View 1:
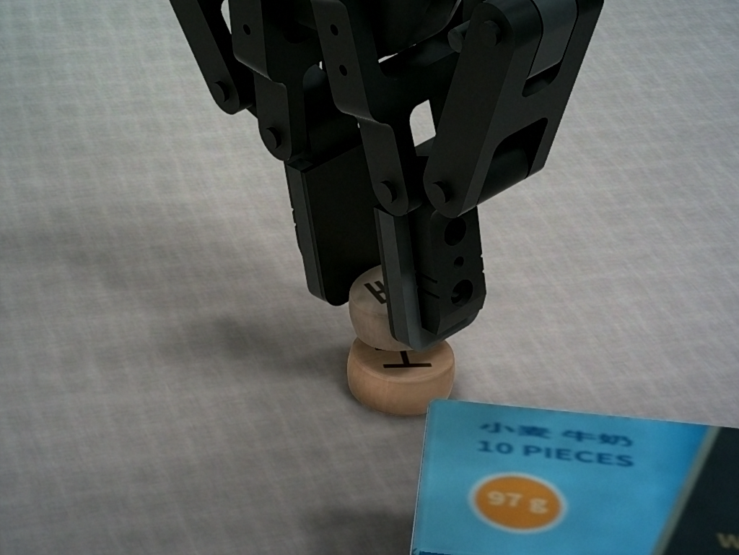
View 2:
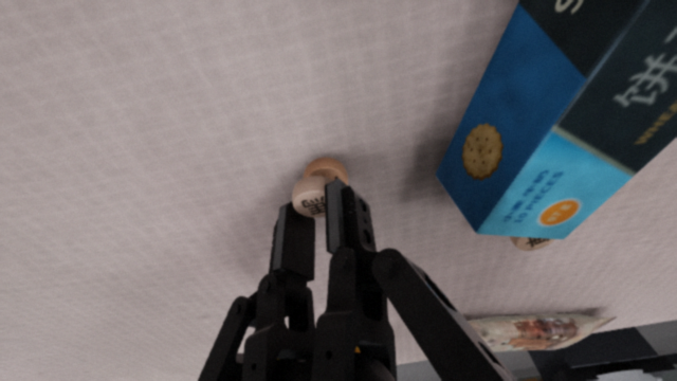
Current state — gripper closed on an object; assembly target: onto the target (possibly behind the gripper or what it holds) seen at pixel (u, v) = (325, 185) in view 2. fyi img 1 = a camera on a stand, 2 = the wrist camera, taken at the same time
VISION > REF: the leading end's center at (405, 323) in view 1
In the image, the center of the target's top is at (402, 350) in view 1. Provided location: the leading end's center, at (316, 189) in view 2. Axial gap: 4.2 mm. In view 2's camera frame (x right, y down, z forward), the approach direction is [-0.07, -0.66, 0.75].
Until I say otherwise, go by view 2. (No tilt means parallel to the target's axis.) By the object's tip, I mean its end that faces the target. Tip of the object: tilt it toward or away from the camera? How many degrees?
Away, 11°
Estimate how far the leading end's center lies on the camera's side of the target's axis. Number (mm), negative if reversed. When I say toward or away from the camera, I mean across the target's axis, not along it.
1
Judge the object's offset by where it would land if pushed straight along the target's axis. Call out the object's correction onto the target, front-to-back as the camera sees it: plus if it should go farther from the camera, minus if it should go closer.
+1 mm
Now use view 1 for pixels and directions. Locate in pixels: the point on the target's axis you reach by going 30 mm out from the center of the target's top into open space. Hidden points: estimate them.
(413, 240)
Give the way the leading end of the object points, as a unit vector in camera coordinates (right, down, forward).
[0.12, 0.85, 0.52]
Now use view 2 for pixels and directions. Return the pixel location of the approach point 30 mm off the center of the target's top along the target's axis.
(327, 226)
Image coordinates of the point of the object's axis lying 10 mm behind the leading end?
(316, 205)
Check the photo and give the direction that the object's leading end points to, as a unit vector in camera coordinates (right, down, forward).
[-0.05, -0.79, 0.61]
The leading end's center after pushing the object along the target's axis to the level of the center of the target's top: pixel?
(316, 184)
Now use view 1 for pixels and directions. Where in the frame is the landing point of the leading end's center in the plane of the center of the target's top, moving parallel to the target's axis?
(404, 338)
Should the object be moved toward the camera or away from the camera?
toward the camera
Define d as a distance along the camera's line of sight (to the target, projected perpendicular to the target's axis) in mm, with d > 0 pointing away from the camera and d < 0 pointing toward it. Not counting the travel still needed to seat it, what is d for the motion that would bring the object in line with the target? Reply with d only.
-5
